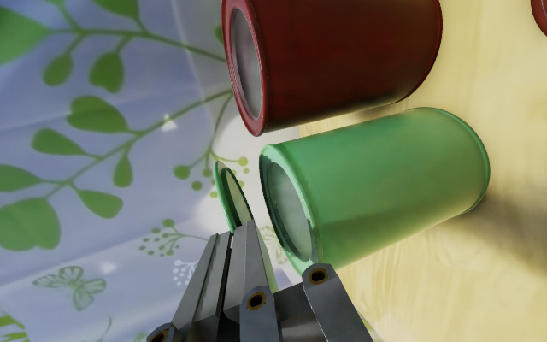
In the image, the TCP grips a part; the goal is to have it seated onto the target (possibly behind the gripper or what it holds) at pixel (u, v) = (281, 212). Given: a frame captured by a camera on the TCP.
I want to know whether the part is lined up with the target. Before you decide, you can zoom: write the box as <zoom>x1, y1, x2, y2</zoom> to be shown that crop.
<zoom>140, 30, 450, 340</zoom>
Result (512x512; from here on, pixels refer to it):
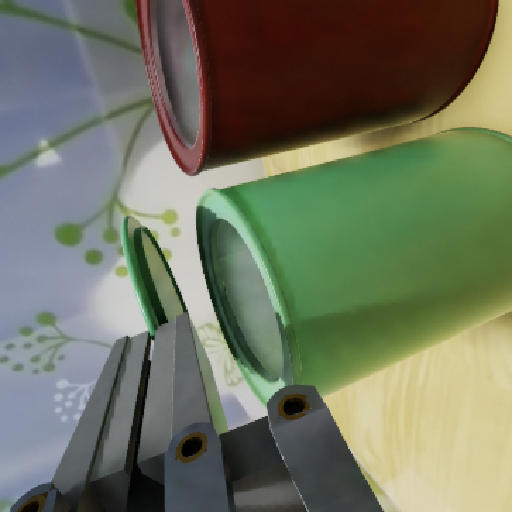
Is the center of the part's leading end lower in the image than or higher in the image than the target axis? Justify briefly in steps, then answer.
Leading end at (174,299), target at (233,300)
Gap along the axis ≈ 24.4 mm
Pushed straight on, it lands at (222,283)
Its miss has a component of 19.3 px toward the top of the picture
Scale that way ≈ 2.16 px/mm
Offset = 19.3 / 2.16 = 8.9 mm
=> higher
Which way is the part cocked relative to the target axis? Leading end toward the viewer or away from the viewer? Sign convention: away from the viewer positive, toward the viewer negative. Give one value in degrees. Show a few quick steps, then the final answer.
If it were straight, the part would be seen about 84° from end-on
It's seen about 98° from end-on
Its rear end leans 98 - 84 = 14° away from the viewer, so its leading end points toward the viewer
=> -14
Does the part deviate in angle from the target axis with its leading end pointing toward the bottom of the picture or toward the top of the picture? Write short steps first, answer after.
Leading end at (174,299)
10 mm back along its center line: (154,308)
If it were straight, that would be at (153,306)
The difference has a component of 1.4 px toward the bottom of the picture
At about 2.18 px/mm, that's 1.4 / 2.18 = 0.6 mm
Its rear end leans asin(0.6 / 10) = 3° that way, so its leading end points toward the top of the picture
=> up
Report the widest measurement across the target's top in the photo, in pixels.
243
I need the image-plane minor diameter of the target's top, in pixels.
63
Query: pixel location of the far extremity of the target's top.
(212,305)
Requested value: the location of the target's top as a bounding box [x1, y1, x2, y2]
[195, 190, 294, 420]
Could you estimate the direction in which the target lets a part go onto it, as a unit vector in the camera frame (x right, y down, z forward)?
[0.92, -0.27, 0.27]
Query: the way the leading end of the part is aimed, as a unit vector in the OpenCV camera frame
[0.92, -0.38, 0.06]
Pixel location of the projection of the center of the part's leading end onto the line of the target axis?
(182,318)
